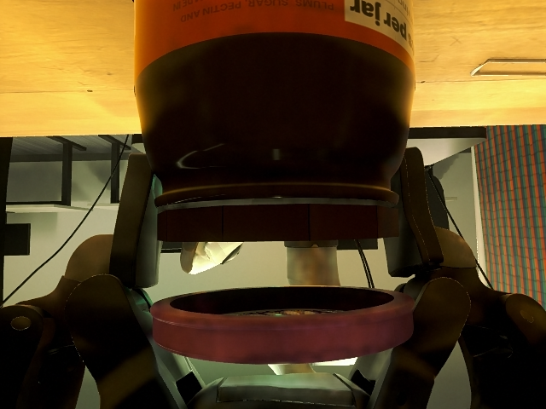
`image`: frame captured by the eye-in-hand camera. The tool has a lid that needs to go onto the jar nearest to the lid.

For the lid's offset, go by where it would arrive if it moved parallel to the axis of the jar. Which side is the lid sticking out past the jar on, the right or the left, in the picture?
right

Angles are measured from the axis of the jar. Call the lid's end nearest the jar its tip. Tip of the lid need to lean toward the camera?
Yes

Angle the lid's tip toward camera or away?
toward
